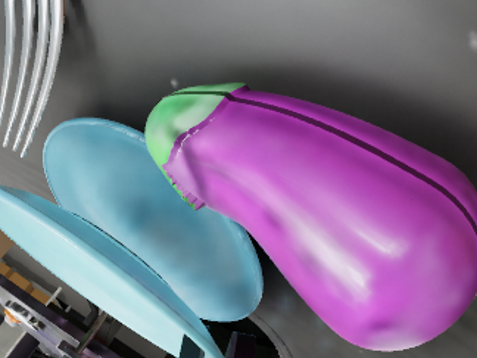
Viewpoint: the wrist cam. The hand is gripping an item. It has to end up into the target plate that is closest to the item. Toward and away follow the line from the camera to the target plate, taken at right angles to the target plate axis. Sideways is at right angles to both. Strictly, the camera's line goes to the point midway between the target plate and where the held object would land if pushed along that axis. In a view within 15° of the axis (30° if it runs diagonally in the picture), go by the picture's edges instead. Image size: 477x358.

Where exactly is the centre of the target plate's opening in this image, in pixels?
[139, 232]
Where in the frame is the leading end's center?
[112, 258]
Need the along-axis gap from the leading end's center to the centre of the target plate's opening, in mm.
20 mm
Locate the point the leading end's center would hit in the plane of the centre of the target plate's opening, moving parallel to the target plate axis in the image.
[150, 215]
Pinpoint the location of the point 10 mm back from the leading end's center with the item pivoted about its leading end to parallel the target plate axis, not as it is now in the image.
[92, 282]
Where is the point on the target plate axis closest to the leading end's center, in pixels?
[105, 272]
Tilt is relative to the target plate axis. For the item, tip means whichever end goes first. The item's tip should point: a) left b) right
b
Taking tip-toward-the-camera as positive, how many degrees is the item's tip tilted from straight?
9 degrees
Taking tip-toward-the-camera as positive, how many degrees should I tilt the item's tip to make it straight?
-9 degrees
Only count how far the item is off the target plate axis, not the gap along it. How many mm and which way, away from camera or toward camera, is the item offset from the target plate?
16 mm toward the camera.
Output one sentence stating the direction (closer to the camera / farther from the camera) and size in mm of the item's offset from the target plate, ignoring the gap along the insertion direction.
The item is 16 mm closer to the camera.
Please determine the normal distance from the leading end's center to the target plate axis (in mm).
16 mm
